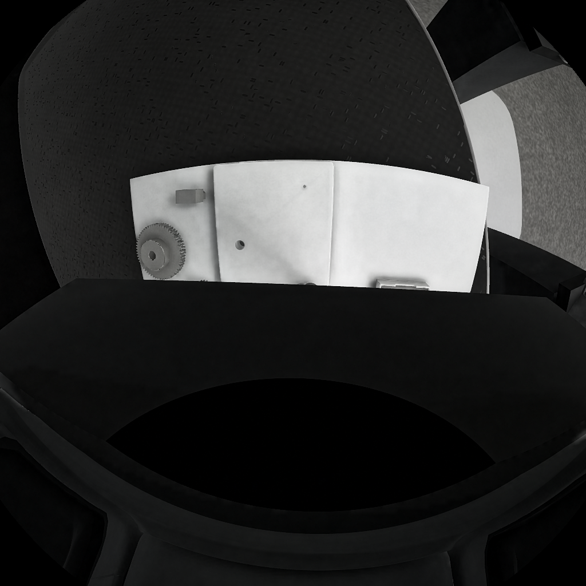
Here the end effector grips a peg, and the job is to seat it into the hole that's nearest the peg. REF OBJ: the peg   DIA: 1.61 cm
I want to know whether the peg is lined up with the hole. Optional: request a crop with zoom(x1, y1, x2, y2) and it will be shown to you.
zoom(250, 230, 350, 330)
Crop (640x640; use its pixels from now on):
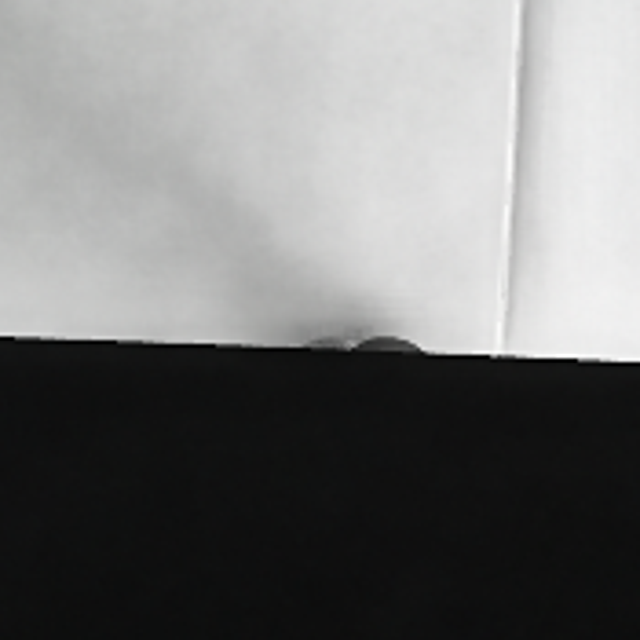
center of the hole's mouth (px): [334, 390]
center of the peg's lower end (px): [386, 390]
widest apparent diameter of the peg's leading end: 112 px
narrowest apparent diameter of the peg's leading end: 106 px
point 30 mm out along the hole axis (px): [320, 483]
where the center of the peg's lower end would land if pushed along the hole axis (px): [387, 374]

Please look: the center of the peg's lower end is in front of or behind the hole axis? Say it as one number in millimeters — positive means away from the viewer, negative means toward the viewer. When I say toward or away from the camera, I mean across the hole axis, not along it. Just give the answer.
-3.6

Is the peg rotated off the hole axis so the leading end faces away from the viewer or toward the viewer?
away
